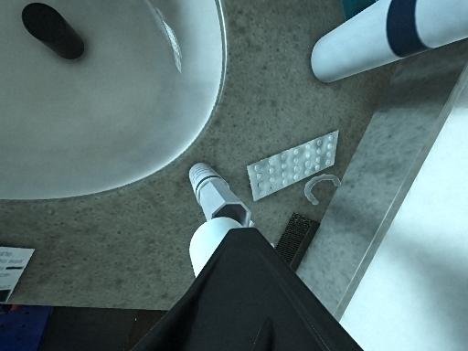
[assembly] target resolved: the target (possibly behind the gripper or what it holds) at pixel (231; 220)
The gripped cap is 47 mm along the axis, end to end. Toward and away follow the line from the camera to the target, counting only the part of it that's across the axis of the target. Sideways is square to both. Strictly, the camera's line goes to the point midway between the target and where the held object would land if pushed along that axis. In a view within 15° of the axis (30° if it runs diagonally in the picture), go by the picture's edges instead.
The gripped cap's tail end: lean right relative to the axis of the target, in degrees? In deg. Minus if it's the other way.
4
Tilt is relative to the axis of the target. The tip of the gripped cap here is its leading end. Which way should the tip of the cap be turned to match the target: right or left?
Right
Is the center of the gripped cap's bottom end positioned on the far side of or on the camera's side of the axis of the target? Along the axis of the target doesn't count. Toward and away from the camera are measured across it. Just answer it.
Far side
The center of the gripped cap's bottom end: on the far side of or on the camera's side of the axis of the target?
Far side
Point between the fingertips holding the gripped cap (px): (258, 254)
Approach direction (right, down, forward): [-0.32, -0.23, 0.92]
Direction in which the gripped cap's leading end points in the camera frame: [-0.39, -0.20, 0.90]
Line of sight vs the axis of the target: 33°
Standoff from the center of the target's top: 4.4 mm
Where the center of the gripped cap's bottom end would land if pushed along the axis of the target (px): (215, 237)
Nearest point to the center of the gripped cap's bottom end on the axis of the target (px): (233, 224)
